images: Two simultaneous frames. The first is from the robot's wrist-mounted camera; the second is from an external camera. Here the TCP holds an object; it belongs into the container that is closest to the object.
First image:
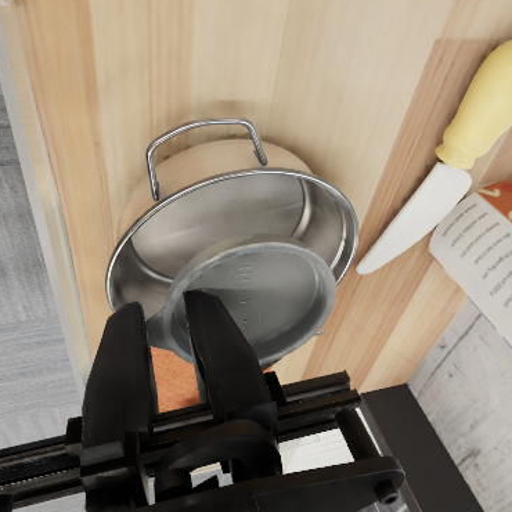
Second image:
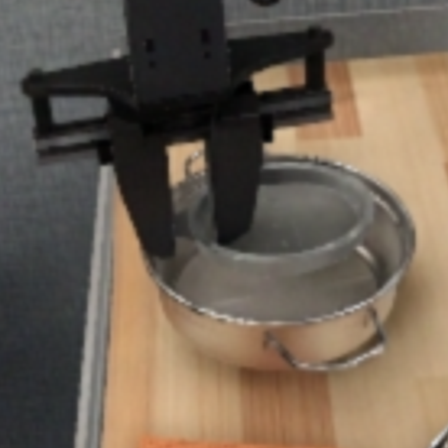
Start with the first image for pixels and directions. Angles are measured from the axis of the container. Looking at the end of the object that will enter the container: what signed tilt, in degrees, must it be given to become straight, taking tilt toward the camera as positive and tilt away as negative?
6°
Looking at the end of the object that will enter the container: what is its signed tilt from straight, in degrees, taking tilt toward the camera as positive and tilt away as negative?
-6°
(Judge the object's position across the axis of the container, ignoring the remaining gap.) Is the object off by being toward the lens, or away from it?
Away from the lens, 5.5 mm.
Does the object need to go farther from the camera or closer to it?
Closer to the camera, by 5.5 mm.
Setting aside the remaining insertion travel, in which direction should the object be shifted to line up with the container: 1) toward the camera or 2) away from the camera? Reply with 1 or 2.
1
